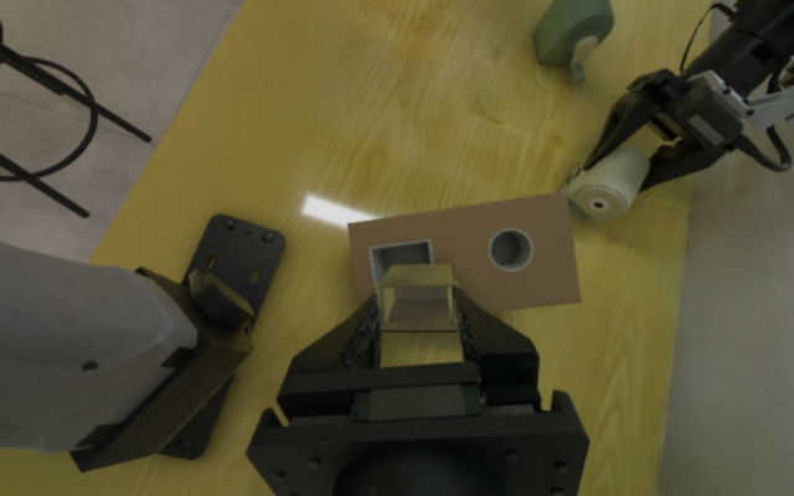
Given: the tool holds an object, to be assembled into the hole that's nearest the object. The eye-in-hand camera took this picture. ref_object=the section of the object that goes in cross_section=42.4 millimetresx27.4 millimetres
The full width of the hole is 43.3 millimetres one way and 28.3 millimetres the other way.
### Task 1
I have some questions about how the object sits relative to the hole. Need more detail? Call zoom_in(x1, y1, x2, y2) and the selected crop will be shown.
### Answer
zoom_in(350, 170, 540, 360)
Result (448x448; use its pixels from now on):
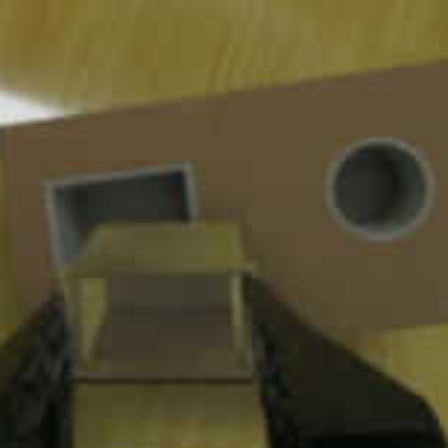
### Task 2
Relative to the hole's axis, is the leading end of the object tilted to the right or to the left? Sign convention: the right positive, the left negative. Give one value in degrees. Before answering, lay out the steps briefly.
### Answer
Leading end at (169, 265)
50 mm back along its center line: (160, 320)
If it were straight, that would be at (157, 292)
The difference has a component of 2.9 px to the right
At about 4.01 px/mm, that's 2.9 / 4.01 = 0.7 mm
Its rear end leans asin(0.7 / 50) = 1° that way, so its leading end points to the left
So: -1
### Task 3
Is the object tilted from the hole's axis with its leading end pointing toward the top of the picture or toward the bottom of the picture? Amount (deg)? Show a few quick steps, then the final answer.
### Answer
Leading end at (169, 265)
50 mm back along its center line: (160, 320)
If it were straight, that would be at (157, 292)
The difference has a component of 28.2 px toward the bottom of the picture
At about 3.99 px/mm, that's 28.2 / 3.99 = 7.1 mm
Its rear end leans asin(7.1 / 50) = 8° that way, so its leading end points toward the top of the picture
So: 8° up
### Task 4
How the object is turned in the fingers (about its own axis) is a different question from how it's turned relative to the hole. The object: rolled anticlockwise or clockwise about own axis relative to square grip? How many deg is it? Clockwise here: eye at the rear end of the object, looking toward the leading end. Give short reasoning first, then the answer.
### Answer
Across its leading end, its midline runs from (103, 266) to (236, 263)
Square in the fingers, that would run from (103, 271) to (235, 258)
So it's rolled about 5° clockwise
So: 5° clockwise
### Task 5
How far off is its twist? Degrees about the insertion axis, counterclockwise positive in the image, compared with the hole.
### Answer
-6
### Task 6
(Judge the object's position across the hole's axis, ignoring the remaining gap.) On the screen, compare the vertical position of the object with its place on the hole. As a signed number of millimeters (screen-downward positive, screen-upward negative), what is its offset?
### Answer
+13.1 mm
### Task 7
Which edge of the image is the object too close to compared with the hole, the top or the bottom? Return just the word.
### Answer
bottom
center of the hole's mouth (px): (123, 221)
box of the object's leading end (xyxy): [100, 220, 237, 307]
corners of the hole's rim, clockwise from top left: (51, 187), (184, 168), (196, 257), (63, 273)
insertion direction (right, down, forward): [0.13, -0.03, 0.99]
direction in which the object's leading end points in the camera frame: [0.12, -0.17, 0.98]
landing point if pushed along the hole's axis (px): (169, 263)
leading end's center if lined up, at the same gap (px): (121, 222)
